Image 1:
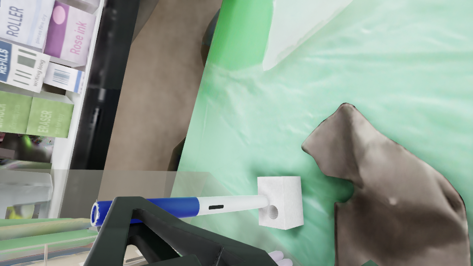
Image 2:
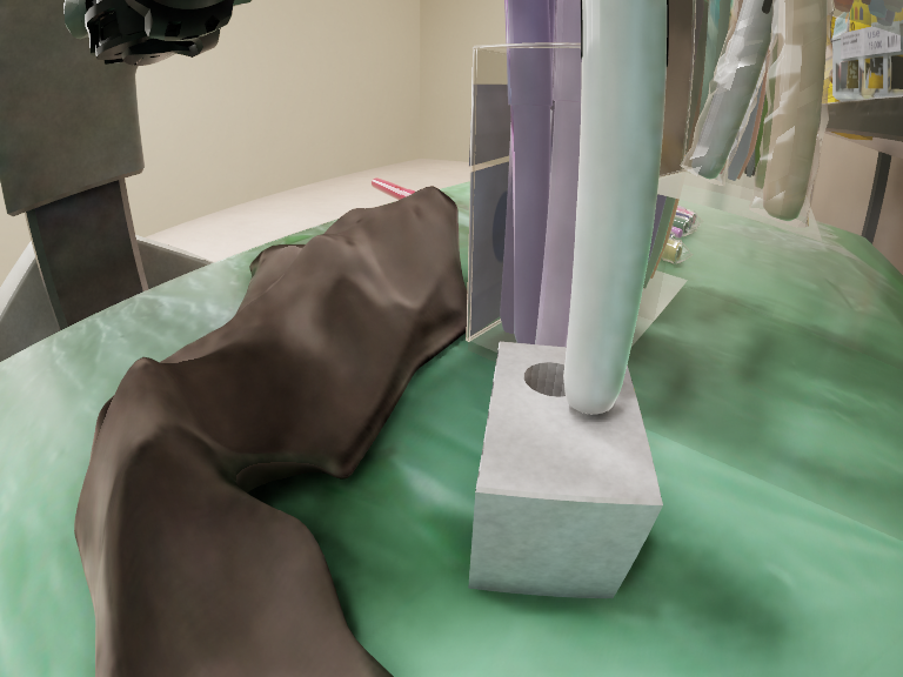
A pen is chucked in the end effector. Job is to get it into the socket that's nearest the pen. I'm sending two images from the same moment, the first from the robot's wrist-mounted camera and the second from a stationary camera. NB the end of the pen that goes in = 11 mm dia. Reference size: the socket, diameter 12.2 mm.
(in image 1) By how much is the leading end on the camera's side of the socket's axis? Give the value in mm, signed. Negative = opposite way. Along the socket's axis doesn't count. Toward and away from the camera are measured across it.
-4.4
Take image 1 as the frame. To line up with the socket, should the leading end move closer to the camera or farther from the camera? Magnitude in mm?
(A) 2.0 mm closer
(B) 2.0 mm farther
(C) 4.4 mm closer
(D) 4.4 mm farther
C
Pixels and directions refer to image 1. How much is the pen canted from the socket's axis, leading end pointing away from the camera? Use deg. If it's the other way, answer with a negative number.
2
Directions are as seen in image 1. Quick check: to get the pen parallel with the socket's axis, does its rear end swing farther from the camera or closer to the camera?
Farther
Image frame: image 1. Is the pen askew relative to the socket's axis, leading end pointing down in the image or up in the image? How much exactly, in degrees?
Down, 1°
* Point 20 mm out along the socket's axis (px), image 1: x=258, y=214
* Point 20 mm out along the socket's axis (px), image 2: x=566, y=288
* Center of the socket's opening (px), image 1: x=272, y=212
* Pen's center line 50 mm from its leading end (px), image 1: x=226, y=204
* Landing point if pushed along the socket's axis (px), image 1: x=266, y=200
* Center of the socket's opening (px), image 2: x=553, y=378
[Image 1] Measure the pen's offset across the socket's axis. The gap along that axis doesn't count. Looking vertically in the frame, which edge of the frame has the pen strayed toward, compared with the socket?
The top edge
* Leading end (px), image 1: x=265, y=201
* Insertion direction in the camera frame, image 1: [0.72, 0.13, 0.68]
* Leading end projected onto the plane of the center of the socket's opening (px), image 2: x=587, y=409
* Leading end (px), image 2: x=588, y=403
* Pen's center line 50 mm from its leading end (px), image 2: x=622, y=118
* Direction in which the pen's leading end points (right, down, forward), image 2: [0.03, 0.85, 0.52]
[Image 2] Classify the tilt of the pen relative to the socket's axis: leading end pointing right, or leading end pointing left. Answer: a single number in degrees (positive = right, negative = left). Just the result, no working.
2
